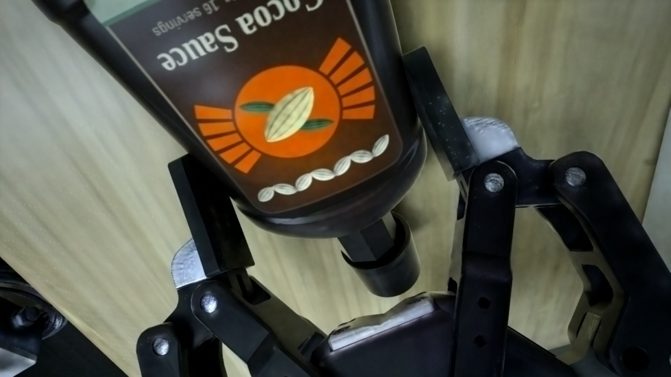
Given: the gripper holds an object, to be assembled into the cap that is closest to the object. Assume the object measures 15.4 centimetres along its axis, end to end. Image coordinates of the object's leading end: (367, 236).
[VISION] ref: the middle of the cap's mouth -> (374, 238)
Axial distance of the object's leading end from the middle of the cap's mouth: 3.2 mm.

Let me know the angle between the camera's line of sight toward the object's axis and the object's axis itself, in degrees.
39

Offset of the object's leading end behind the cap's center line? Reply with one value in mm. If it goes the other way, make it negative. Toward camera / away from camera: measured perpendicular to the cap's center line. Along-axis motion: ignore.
-0.4

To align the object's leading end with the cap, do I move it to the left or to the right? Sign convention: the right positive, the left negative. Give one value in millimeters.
2.1

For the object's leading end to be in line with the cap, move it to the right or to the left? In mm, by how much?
2.1 mm right

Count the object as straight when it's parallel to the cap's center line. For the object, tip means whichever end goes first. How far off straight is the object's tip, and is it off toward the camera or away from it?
2°, away from the camera

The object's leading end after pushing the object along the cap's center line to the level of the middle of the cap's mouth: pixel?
(370, 241)

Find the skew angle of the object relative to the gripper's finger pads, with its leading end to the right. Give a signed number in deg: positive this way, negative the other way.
1

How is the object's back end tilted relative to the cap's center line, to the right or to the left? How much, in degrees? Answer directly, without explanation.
1 degree left

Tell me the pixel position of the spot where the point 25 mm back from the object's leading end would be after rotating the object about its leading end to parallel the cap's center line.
(347, 198)

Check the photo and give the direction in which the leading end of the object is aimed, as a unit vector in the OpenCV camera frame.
[0.37, 0.63, 0.68]

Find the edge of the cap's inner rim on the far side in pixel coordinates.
(363, 217)

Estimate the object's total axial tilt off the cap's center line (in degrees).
3
